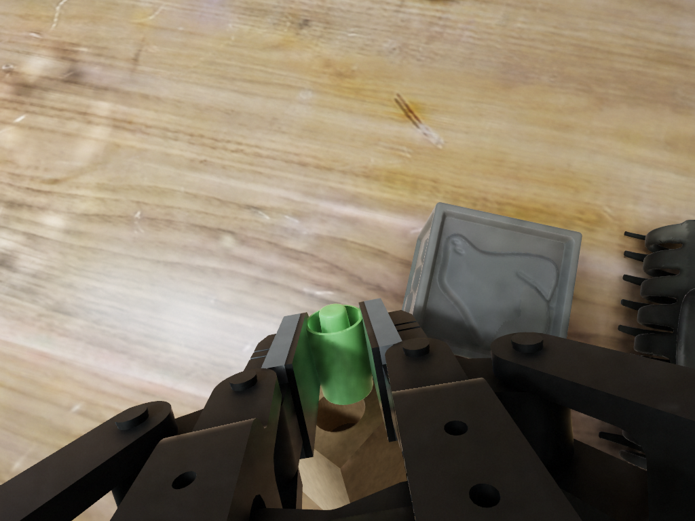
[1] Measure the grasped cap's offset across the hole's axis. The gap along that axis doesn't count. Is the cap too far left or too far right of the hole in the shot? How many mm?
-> Right, 4.5 mm
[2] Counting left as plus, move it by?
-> 4.5 mm
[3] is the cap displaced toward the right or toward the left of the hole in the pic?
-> toward the right
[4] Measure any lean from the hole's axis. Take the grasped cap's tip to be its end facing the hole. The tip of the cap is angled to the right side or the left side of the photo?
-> It is angled to the left side.
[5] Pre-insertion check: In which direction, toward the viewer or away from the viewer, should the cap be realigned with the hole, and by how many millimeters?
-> Away from the viewer, 4.4 mm
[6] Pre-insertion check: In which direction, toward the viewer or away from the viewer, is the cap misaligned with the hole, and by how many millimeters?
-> Toward the viewer, 4.4 mm
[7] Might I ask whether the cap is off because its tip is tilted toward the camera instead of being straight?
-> Yes
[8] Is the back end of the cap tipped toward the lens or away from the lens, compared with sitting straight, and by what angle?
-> Away from the lens, 4°
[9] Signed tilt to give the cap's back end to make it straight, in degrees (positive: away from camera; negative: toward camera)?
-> -4°
